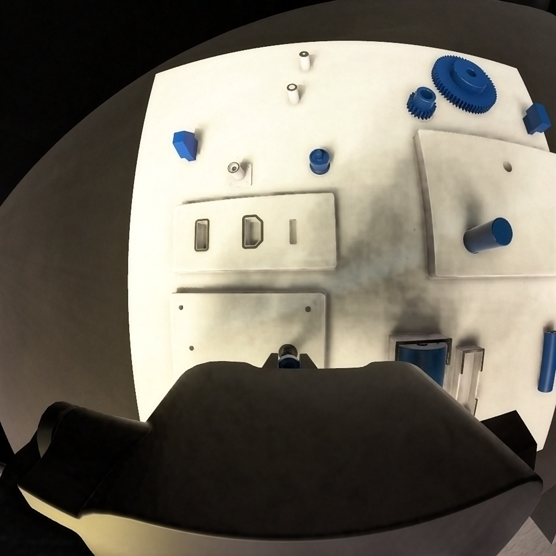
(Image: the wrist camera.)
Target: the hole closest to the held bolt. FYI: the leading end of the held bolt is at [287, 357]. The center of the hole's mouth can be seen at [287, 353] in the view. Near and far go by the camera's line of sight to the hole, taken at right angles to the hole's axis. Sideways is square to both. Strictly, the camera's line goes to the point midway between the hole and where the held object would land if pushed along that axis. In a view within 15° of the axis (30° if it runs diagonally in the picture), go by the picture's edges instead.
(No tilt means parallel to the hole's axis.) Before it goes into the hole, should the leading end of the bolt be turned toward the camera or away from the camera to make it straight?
toward
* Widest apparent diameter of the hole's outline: 14 px
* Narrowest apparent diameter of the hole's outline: 13 px
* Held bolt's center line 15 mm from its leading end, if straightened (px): [283, 364]
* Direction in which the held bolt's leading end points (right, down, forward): [0.00, 0.07, 1.00]

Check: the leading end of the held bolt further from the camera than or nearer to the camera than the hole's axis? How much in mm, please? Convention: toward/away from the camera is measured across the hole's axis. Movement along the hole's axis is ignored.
1.3 mm further

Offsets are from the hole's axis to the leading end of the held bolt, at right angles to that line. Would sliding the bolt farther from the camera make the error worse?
Yes
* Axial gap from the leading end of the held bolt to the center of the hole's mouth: 4.7 mm
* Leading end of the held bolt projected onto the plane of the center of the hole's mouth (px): [288, 355]

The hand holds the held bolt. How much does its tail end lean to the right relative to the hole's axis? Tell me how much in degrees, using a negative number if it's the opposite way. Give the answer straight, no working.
8
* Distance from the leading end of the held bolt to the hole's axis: 1.6 mm
